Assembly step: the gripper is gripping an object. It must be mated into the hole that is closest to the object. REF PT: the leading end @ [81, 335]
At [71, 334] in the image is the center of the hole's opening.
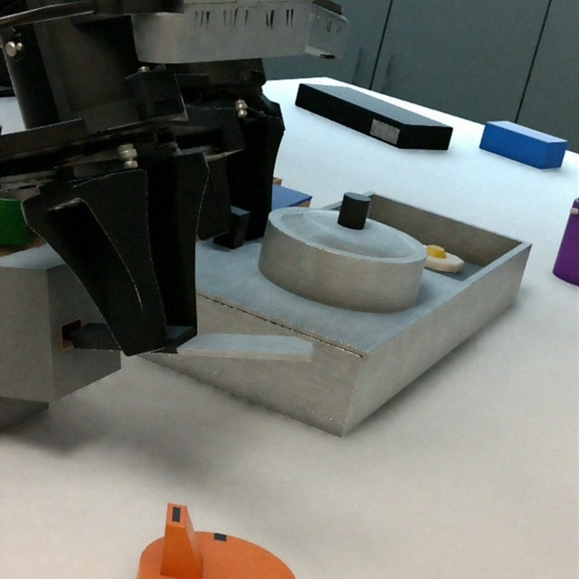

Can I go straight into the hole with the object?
Not yet. Tilt the object's rear end 2 deg down in the image and 16 deg away from the camera, pivoting on its leading end. Turn it 11 deg clockwise, as seen from its rear end. Move the object 2.2 mm away from the camera. Then push it straight in.
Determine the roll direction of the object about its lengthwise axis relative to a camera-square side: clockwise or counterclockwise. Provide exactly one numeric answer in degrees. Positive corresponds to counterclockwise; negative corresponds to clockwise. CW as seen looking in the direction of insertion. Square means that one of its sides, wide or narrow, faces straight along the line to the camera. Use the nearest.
26
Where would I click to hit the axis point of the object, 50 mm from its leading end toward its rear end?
[165, 339]
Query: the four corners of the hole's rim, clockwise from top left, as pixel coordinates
[61, 326], [80, 318], [82, 341], [62, 349]
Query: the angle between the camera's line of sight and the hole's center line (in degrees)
57 deg
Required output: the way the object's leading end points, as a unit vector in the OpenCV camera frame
[-0.78, -0.01, 0.63]
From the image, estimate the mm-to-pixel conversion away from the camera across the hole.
1.3
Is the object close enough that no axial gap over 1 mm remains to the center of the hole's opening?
no
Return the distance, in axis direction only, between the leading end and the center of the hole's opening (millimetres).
6.2 mm
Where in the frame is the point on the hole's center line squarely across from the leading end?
[84, 335]
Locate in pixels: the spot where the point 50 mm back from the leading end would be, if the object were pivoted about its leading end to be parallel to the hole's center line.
[185, 346]
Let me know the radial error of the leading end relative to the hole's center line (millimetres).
2.2 mm
